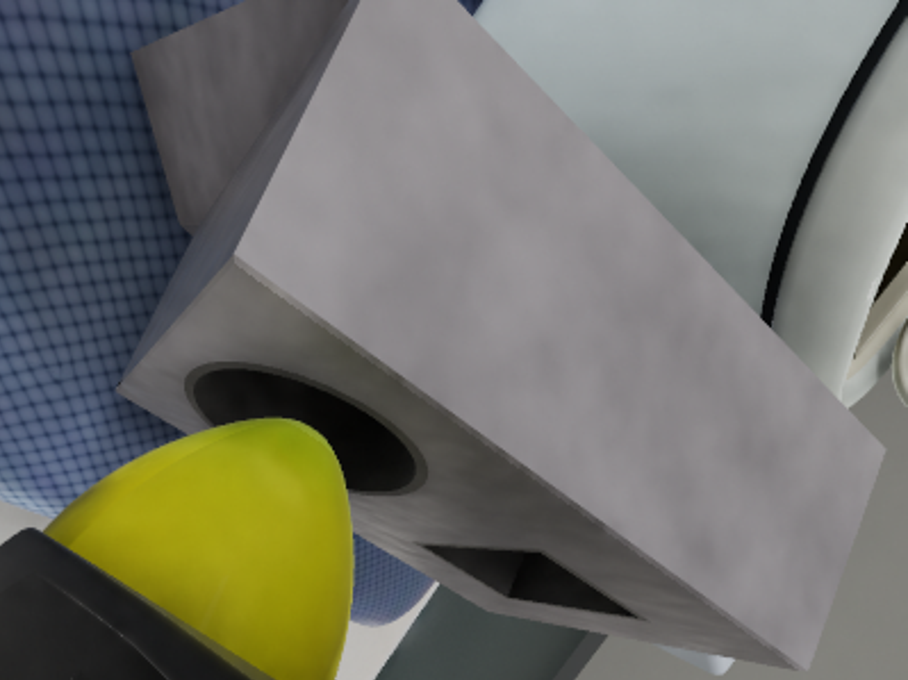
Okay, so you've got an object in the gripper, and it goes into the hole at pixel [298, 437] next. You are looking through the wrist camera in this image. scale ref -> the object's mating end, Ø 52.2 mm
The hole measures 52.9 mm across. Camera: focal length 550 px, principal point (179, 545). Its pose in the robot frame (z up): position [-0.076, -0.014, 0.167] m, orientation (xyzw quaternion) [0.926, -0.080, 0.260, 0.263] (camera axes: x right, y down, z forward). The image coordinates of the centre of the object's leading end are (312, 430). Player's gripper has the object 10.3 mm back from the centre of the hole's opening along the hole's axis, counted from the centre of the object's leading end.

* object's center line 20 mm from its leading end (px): (242, 528)
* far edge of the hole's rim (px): (284, 469)
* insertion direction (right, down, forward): [0.43, -0.90, 0.09]
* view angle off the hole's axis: 69.5 degrees
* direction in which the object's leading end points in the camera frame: [0.57, -0.82, -0.07]
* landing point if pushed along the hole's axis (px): (337, 376)
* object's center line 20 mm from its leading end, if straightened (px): (262, 537)

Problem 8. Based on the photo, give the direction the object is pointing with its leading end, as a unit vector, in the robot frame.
[0.69, 0.73, -0.01]

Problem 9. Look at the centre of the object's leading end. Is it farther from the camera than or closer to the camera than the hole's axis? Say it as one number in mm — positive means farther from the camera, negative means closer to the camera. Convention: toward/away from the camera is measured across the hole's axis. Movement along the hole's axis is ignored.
-33

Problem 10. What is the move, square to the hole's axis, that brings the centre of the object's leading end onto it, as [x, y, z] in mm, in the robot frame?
[13.9, -20.6, -22.0]

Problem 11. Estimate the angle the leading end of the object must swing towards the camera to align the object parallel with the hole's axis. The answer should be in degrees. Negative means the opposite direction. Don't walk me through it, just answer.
-8.5

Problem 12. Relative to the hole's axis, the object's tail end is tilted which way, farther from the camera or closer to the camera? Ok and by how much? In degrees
8.5 degrees farther

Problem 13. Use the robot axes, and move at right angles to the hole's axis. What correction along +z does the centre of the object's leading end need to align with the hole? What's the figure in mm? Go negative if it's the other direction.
-22

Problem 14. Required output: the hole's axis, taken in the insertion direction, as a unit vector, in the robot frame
[0.66, 0.71, -0.24]
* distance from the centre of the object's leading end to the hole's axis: 33 mm
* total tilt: 13.4 degrees
